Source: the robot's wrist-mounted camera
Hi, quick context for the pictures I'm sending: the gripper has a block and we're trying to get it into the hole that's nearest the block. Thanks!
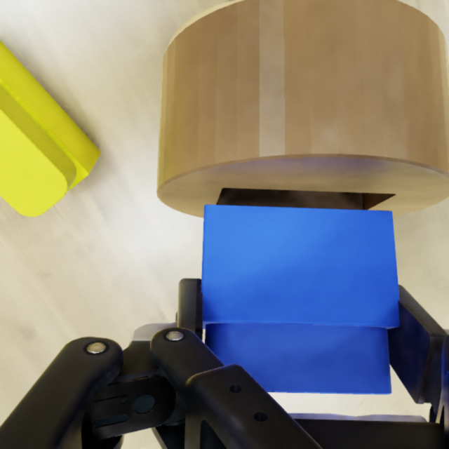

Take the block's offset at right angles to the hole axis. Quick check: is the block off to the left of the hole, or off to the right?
It's off to the left.

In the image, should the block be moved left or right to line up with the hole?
Right

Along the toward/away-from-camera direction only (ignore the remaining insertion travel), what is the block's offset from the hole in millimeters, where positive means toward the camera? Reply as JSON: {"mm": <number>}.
{"mm": 11.9}

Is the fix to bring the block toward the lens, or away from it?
Away from the lens, 11.9 mm.

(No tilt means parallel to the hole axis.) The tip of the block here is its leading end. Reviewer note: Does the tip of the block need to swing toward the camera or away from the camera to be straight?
The tip needs to swing 7° toward the camera.

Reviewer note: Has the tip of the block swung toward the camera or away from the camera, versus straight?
The tip has swung 7° away from the camera.

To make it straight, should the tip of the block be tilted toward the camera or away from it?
The tip should be tilted 7° toward the camera.
